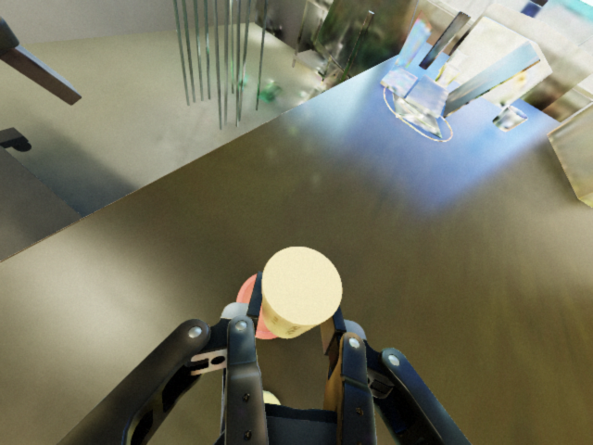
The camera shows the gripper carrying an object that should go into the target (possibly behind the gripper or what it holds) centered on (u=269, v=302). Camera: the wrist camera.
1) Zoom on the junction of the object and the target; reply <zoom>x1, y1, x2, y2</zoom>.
<zoom>190, 250, 340, 400</zoom>
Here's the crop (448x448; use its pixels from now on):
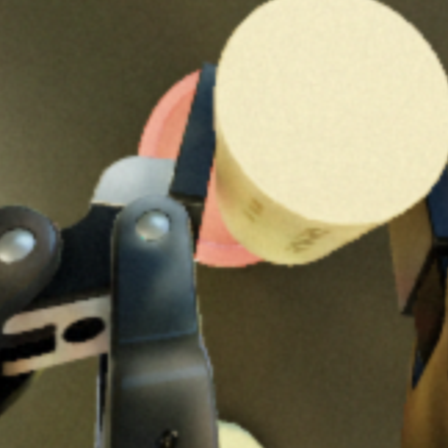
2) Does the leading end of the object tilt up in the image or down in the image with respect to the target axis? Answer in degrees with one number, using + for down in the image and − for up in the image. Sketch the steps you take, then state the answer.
Leading end at (289, 180)
50 mm back along its center line: (336, 95)
If it were straight, that would be at (354, 143)
The difference has a component of 47.9 px up in the image
At about 5.55 px/mm, that's 47.9 / 5.55 = 8.6 mm
Its tail end leans asin(8.6 / 50) = 10° that way, so its leading end points down in the image
Answer: 10
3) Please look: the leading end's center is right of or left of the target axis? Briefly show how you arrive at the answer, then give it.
Leading end at (289, 180), target at (237, 156)
Gap along the axis ≈ 21.6 mm
Pushed straight in, it lands at (270, 190)
Its miss has a component of 35.5 px right
Scale that way ≈ 3.48 px/mm
Offset = 35.5 / 3.48 = 10.2 mm
Answer: Right
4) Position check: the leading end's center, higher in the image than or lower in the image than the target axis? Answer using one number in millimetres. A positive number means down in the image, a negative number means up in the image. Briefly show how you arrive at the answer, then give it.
Leading end at (289, 180), target at (237, 156)
Gap along the axis ≈ 21.6 mm
Pushed straight in, it lands at (270, 190)
Its miss has a component of 33.3 px down in the image
Scale that way ≈ 3.82 px/mm
Offset = 33.3 / 3.82 = 8.7 mm
Answer: 8.7
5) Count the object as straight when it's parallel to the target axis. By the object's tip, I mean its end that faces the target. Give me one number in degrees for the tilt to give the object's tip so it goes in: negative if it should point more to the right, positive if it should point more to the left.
+4°
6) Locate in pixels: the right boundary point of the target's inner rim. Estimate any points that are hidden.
(314, 159)
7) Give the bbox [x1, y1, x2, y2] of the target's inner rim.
[154, 76, 313, 247]
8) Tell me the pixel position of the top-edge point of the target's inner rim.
(242, 75)
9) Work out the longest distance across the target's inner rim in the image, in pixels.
172 px
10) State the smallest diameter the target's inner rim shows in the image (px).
159 px
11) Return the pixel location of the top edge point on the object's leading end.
(288, 108)
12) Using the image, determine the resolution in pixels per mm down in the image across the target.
3.8
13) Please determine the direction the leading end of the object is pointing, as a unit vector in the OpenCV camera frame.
[-0.22, 0.64, 0.73]
